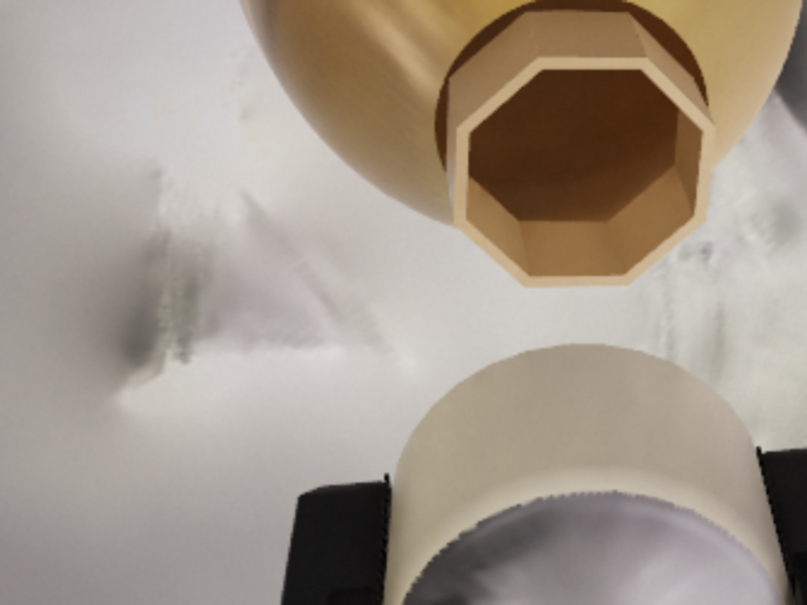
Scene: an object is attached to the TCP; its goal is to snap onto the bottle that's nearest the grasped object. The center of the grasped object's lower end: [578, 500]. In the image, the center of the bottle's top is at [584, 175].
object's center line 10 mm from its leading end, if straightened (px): [592, 568]
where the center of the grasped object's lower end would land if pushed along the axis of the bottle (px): [539, 313]
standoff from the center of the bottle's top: 34 mm

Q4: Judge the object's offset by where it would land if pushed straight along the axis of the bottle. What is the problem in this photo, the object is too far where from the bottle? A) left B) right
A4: A

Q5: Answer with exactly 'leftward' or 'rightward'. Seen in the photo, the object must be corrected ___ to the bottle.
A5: rightward

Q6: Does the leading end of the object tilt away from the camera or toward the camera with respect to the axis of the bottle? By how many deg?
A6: 4.7 degrees away

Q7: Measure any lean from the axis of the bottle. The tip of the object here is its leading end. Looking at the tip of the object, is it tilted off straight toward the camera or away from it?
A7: Away

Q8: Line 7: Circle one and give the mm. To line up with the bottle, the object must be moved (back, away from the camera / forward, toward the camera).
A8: Forward, toward the camera, 16 mm

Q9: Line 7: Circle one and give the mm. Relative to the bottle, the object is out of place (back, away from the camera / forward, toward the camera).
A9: Back, away from the camera, 16 mm
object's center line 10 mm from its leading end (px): [582, 563]
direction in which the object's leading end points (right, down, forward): [-0.05, -0.34, 0.94]
